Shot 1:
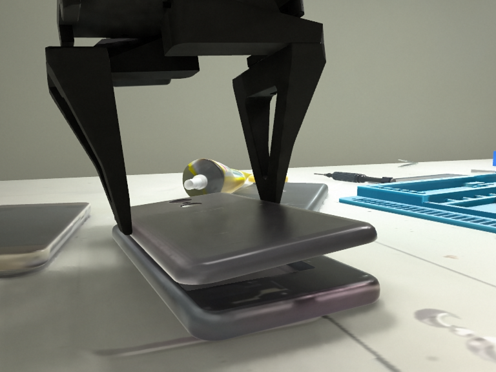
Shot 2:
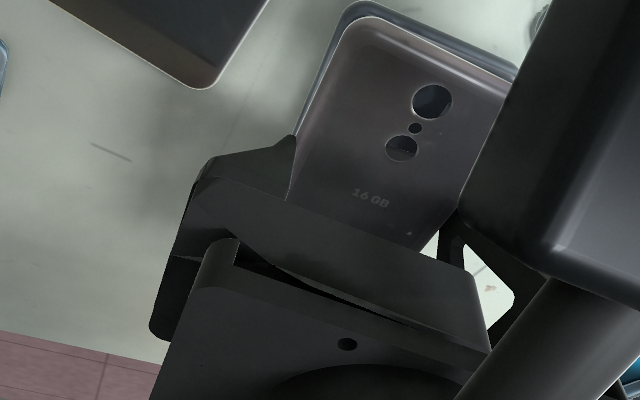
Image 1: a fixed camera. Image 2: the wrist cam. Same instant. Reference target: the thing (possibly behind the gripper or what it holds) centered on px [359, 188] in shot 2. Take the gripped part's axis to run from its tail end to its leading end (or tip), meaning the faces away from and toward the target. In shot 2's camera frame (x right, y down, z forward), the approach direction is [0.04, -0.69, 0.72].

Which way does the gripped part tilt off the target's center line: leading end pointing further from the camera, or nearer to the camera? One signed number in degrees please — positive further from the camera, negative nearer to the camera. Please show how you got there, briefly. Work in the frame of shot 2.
If it were straight, the gripped part would be seen about 44° from end-on
It's seen about 40° from end-on
Its tail end leans 44 - 40 = 4° nearer to the camera, so its leading end points further from the camera
Answer: 4
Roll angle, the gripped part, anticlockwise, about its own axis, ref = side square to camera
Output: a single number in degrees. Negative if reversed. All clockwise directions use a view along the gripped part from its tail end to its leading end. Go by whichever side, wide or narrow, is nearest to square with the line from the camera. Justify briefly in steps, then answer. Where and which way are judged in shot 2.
Across its leading end, its midline runs from (278, 172) to (432, 233)
Square to the camera, that would run from (273, 198) to (444, 209)
So it's rolled about 23° clockwise
Answer: -23
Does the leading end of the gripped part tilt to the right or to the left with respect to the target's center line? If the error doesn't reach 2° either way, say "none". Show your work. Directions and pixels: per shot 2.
Leading end at (357, 204)
10 mm back along its center line: (356, 220)
If it were straight, that would be at (358, 221)
The difference has a component of 1.4 px to the left
At about 2.49 px/mm, that's 1.4 / 2.49 = 0.6 mm
Its tail end leans asin(0.6 / 10) = 3° that way, so its leading end points to the right
Answer: Right
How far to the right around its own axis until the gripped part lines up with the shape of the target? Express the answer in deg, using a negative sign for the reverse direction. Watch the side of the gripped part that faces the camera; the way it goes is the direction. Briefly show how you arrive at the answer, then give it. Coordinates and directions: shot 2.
Across its leading end, its midline runs from (278, 172) to (432, 233)
Matched to the target, that would run from (277, 174) to (433, 232)
So it's rolled about 2° to the right
Answer: -2
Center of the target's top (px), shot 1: (215, 243)
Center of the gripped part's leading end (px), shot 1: (214, 224)
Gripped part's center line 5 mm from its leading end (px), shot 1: (212, 214)
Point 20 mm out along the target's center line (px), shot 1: (214, 201)
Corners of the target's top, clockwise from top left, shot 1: (110, 222), (222, 211), (388, 278), (198, 320)
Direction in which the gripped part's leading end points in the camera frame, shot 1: [0.10, 0.99, 0.12]
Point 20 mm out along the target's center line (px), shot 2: (360, 222)
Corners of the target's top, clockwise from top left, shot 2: (350, 3), (535, 77), (363, 296), (239, 264)
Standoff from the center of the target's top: 9.2 mm
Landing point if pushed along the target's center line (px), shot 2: (357, 189)
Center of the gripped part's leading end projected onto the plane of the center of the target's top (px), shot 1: (214, 244)
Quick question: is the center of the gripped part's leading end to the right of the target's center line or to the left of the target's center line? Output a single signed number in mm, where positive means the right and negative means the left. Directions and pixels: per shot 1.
-0.2
